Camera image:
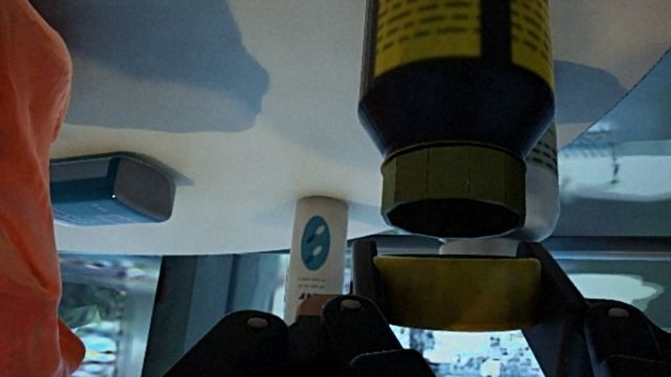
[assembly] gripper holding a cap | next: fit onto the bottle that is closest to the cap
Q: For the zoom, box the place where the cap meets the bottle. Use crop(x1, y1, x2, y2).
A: crop(340, 130, 580, 370)
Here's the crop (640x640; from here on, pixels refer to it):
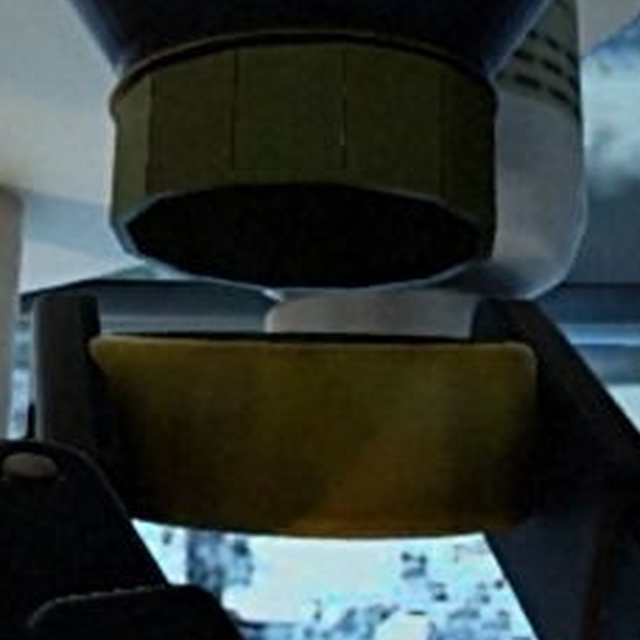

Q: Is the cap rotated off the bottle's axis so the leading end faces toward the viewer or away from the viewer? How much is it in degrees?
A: toward, 16.0 degrees

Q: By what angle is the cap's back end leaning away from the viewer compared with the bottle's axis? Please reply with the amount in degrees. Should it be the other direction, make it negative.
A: 16.0

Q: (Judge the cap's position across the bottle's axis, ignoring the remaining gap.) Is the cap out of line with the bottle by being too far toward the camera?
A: No

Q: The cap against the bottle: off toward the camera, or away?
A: away

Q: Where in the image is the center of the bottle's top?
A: [300, 242]

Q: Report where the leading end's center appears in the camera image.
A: [304, 335]

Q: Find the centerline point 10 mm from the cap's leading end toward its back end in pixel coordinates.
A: [303, 441]

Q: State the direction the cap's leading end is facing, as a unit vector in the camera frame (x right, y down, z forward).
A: [0.02, -1.00, 0.08]

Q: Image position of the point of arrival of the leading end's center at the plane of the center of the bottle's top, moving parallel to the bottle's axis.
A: [305, 253]

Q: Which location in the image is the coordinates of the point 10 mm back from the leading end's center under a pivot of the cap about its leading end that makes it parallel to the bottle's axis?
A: [303, 439]

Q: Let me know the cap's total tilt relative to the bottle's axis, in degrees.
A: 16.0 degrees
